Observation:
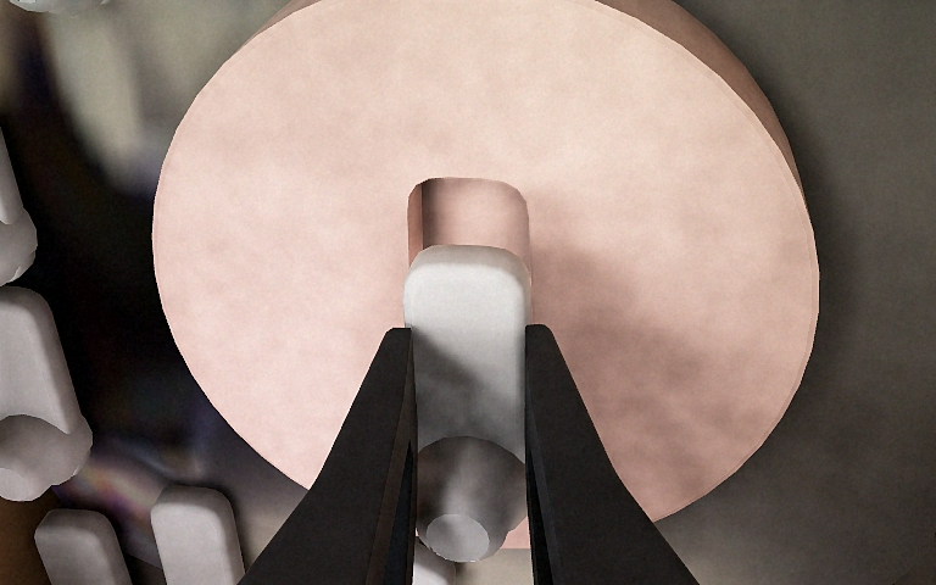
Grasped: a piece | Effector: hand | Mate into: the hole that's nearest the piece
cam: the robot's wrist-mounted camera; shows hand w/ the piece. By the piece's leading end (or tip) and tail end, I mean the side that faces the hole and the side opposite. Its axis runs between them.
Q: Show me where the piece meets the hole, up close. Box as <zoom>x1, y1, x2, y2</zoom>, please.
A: <zoom>210, 5, 790, 585</zoom>
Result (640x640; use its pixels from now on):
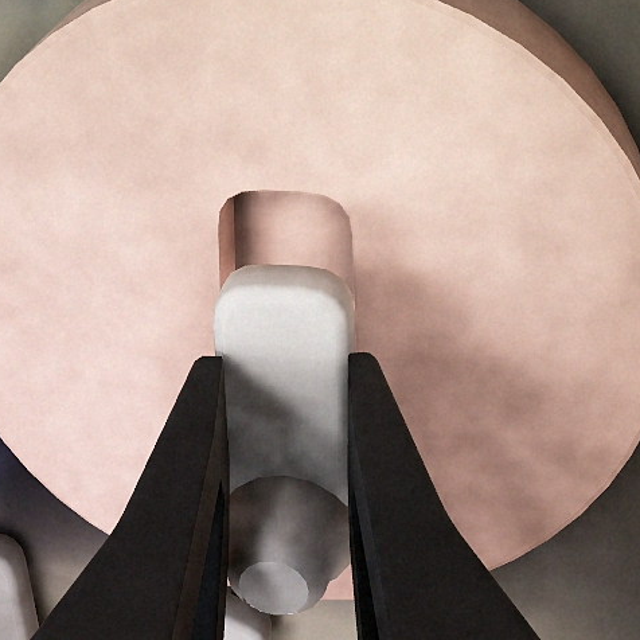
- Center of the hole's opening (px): (288, 338)
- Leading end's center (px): (293, 413)
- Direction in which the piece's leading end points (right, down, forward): [0.16, -0.50, 0.85]
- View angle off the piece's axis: 36.0°
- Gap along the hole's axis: 20.0 mm
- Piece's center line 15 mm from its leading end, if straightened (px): (274, 486)
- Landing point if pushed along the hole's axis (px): (313, 332)
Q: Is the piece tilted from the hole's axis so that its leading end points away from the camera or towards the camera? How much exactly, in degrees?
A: Away, 2.1°
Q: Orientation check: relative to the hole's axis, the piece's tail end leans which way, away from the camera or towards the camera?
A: Towards
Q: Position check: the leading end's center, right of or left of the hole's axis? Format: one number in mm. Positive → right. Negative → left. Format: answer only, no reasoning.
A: 3.4
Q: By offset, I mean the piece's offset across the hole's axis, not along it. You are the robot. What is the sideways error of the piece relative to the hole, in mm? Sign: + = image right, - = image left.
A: +3.4 mm
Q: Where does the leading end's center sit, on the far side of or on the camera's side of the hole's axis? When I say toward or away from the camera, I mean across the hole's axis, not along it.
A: Camera's side
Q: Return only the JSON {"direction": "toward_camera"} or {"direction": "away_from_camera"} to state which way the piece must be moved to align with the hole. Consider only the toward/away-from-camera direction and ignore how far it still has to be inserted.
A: {"direction": "away_from_camera"}
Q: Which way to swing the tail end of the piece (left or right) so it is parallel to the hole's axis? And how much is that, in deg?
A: Right, 0.6°
